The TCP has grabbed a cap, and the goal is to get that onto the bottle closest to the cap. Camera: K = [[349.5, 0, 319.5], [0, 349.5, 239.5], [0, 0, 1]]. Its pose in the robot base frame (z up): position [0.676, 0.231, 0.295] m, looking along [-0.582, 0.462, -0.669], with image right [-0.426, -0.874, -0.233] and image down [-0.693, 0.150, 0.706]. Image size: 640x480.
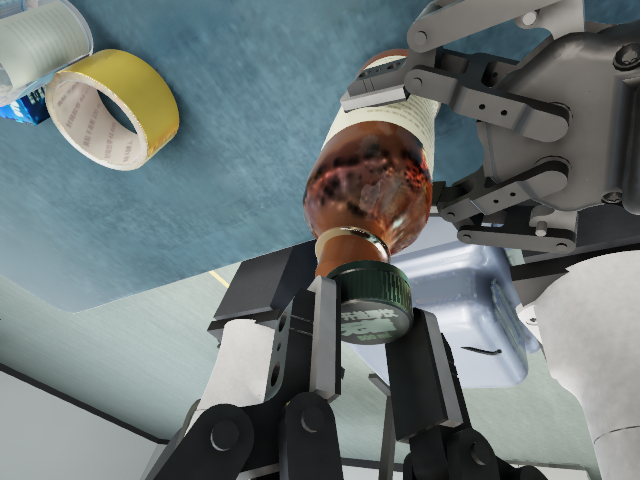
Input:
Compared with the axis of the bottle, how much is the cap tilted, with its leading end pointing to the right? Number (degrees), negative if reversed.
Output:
-10

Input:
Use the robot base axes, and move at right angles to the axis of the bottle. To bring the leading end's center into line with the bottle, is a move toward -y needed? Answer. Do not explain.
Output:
no

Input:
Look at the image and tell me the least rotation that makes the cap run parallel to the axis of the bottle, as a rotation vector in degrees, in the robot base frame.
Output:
[-9, 5, 0]

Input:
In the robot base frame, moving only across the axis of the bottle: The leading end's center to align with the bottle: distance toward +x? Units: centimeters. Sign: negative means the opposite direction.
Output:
-0.56

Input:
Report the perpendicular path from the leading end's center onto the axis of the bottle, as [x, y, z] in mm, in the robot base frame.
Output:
[-5.6, 12.3, 0.0]

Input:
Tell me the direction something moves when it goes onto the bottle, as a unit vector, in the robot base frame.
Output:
[0.00, 0.00, -1.00]

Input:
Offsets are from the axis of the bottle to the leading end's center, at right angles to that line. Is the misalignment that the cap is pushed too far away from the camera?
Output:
No

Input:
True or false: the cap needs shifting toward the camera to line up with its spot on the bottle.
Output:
False
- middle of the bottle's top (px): (345, 281)
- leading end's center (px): (365, 286)
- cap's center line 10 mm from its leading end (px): (366, 310)
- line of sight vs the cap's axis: 55°
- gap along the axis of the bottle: 0.83 cm
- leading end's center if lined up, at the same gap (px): (341, 298)
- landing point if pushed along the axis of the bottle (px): (369, 269)
